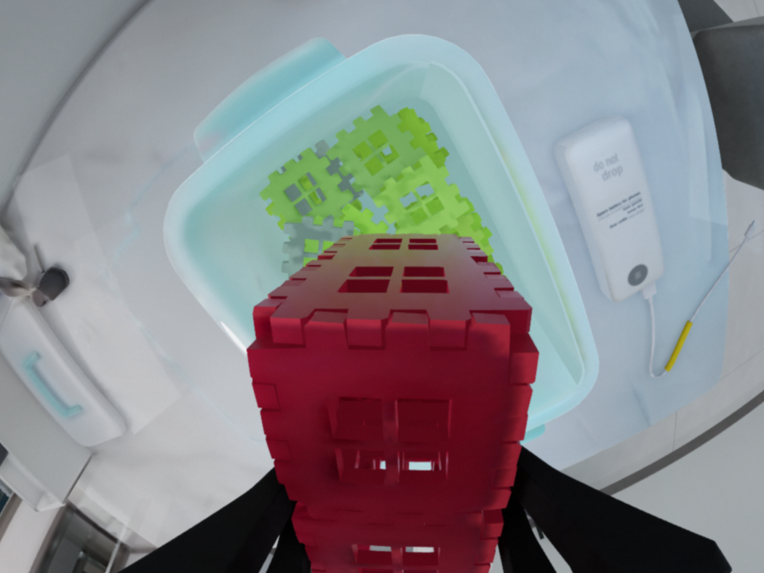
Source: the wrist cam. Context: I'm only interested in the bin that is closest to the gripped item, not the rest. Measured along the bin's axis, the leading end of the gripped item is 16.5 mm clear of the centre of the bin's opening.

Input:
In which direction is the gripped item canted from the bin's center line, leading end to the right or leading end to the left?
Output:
Right
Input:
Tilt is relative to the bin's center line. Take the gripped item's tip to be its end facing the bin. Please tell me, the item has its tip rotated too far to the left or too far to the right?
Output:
Too far to the right.
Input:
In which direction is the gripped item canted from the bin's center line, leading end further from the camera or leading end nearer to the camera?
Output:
Further
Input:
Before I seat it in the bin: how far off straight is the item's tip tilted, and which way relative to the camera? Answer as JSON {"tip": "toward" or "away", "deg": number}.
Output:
{"tip": "away", "deg": 10}
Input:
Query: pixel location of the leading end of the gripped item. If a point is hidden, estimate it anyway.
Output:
(407, 341)
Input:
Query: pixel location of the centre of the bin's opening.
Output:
(403, 323)
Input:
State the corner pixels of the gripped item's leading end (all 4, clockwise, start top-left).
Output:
(346, 233), (469, 234), (457, 426), (358, 424)
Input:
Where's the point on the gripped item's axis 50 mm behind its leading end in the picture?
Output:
(402, 401)
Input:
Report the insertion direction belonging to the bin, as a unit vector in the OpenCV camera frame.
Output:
[-0.06, -0.48, 0.88]
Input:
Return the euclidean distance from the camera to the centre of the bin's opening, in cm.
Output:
18.6 cm
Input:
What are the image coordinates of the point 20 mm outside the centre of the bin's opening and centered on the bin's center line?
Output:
(404, 346)
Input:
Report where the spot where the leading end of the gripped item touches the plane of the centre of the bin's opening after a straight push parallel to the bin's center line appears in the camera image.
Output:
(406, 322)
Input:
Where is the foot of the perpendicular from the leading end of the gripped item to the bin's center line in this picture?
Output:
(404, 341)
